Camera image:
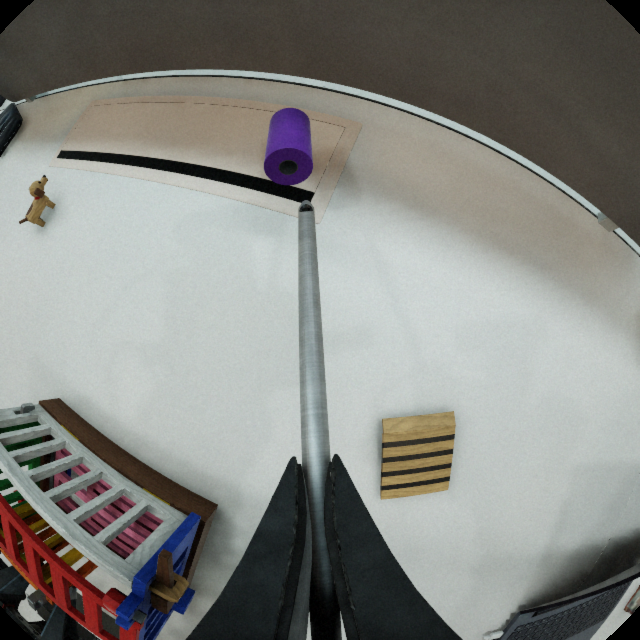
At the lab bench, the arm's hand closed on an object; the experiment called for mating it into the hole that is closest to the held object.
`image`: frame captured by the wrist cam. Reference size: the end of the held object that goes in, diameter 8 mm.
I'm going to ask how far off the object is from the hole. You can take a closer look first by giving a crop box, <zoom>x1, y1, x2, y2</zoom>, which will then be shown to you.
<zoom>260, 150, 380, 270</zoom>
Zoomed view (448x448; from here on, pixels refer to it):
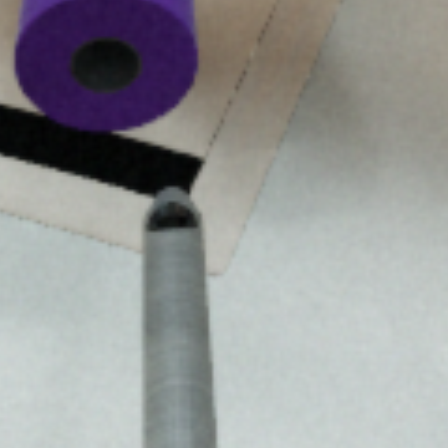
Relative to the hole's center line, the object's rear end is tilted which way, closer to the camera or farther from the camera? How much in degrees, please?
11° closer
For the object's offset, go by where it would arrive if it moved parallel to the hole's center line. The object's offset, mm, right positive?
10 mm
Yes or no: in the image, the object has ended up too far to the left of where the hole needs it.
No
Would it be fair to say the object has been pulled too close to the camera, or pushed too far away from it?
pulled
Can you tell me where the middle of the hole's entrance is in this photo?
(105, 65)
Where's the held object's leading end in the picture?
(172, 199)
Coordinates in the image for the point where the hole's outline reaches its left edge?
(72, 66)
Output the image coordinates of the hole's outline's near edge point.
(105, 39)
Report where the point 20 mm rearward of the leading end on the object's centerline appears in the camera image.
(174, 285)
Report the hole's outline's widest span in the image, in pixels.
67
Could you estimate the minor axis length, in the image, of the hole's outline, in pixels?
51
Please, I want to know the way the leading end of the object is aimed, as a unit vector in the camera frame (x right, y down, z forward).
[-0.05, -0.82, 0.57]
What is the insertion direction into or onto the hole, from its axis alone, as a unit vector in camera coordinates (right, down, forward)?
[-0.05, -0.91, 0.40]
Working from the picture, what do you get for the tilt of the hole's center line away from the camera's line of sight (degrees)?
36
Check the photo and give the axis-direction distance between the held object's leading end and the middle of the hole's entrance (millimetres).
35
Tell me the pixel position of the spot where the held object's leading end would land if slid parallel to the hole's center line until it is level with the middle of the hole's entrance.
(166, 55)
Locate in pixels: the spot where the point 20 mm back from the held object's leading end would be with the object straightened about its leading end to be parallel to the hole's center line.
(176, 307)
